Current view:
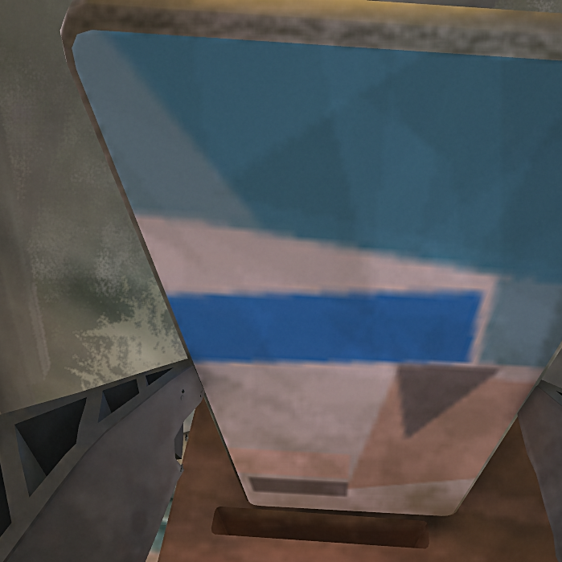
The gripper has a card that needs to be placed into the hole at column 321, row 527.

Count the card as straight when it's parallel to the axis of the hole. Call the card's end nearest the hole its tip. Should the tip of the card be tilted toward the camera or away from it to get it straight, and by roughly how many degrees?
Toward the camera, 3.2°

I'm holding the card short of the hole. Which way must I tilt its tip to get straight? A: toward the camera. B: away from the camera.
A

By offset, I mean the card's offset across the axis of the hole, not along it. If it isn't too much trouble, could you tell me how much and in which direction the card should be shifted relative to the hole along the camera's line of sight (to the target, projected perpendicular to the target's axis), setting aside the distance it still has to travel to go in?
7.7 mm toward the camera

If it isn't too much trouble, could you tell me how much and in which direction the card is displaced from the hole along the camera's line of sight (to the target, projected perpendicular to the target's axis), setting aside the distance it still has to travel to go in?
7.7 mm away from the camera

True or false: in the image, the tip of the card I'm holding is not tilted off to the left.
True

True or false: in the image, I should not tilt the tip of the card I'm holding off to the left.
False

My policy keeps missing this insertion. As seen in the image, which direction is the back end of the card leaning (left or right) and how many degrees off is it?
Left, 1.6 degrees

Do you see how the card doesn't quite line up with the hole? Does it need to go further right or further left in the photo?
It needs to go further left.
